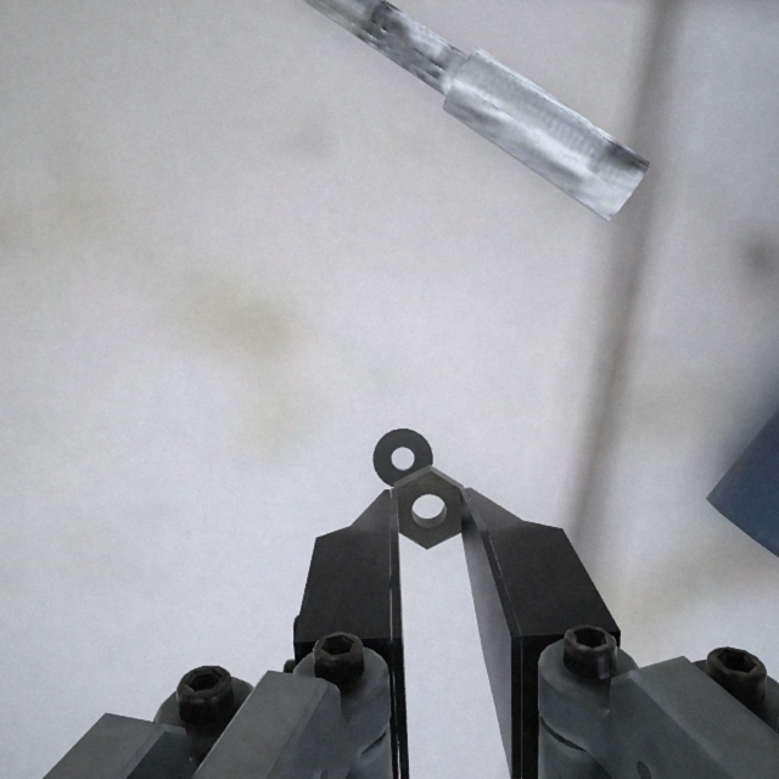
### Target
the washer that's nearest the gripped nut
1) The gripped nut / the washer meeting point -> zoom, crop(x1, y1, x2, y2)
crop(320, 360, 540, 580)
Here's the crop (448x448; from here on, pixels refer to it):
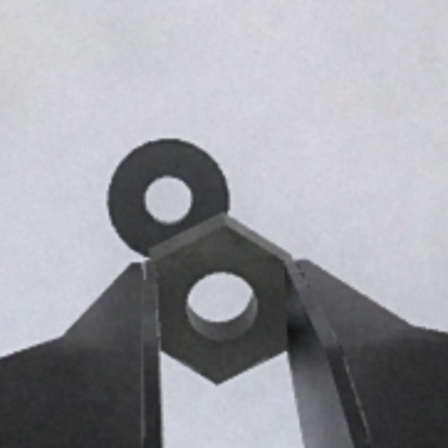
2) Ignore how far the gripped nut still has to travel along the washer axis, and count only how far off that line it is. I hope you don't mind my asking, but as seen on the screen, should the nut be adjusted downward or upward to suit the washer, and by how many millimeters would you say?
Upward, 8.2 mm
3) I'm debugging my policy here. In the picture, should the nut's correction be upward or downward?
Upward
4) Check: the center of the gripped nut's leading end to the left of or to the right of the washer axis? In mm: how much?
5.1 mm right
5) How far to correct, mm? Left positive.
5.1 mm
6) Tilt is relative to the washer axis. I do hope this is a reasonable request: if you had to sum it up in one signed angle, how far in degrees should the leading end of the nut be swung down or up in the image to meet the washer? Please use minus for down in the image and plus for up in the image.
-10°
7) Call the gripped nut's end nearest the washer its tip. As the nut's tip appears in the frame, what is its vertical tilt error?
Tip tilted up
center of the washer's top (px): x=168, y=200
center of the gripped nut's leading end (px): x=218, y=287
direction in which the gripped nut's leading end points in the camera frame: [0.00, -0.15, 0.99]
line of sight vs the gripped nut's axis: 18°
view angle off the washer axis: 5°
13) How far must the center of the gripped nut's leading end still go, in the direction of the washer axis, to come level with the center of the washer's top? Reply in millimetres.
Can't tell exactly when looking along the axis: roughly 0 to 10 mm. A look from the side would settle it.
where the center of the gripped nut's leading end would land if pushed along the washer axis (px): x=216, y=279
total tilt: 10°
